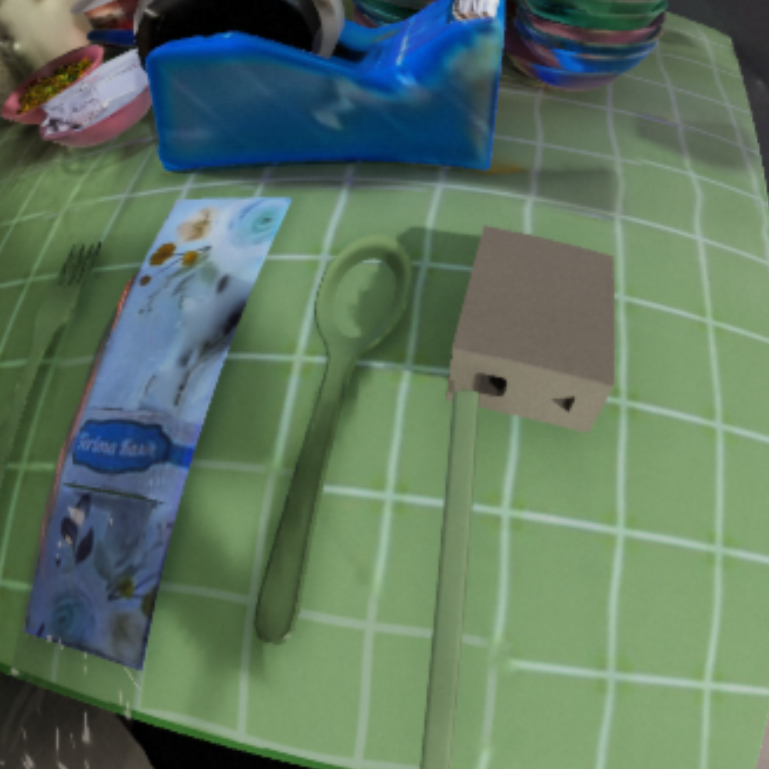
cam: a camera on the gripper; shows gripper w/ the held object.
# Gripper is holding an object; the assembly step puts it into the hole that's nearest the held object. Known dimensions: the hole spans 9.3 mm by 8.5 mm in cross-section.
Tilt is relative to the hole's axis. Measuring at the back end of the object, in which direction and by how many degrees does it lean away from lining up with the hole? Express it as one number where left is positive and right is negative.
-6°

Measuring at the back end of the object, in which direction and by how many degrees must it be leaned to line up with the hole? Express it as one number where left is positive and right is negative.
+6°

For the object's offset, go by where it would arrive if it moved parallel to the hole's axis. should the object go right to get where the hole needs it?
yes

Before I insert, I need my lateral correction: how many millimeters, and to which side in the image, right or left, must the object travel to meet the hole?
5.3 mm, right

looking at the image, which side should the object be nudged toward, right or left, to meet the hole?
right

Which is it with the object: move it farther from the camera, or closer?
Move it farther from the camera, 3.5 mm.

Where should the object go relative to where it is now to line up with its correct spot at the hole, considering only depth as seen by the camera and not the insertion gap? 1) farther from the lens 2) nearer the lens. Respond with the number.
1

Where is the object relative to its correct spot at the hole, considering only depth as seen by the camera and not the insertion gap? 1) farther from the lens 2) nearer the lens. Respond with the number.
2

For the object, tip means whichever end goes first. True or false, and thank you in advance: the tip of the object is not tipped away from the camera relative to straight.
False

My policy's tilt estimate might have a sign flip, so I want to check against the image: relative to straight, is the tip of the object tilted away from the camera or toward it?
The tip is tilted away from the camera.

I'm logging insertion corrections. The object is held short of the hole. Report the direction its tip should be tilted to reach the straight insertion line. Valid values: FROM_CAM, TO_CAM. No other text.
TO_CAM
